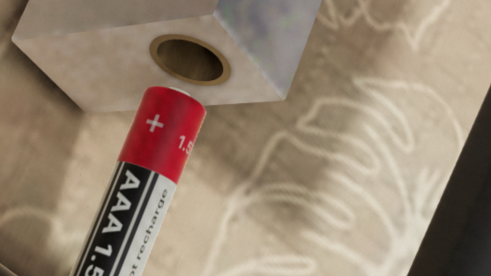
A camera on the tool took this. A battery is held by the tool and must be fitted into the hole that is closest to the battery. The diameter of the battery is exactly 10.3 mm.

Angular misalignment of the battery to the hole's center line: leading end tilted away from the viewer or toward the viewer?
toward

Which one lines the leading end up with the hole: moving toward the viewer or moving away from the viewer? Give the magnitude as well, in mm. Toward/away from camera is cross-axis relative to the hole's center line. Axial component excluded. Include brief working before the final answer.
Leading end at [179, 92], hole at [189, 60]
Gap along the axis ≈ 8.1 mm
Pushed straight in, it lands at [196, 50]
Its miss has a component of 12.2 px toward the viewer
Scale that way ≈ 3.23 px/mm
Offset = 12.2 / 3.23 = 3.8 mm
Final answer: away, 3.8 mm

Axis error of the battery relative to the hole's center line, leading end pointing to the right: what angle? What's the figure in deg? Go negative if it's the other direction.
0

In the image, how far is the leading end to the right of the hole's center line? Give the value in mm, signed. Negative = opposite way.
0.3
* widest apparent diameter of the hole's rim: 70 px
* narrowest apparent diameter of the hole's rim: 36 px
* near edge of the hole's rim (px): [196, 43]
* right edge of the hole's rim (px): [222, 73]
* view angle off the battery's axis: 75°
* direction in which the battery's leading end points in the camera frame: [0.38, -0.92, 0.08]
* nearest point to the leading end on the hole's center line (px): [173, 102]
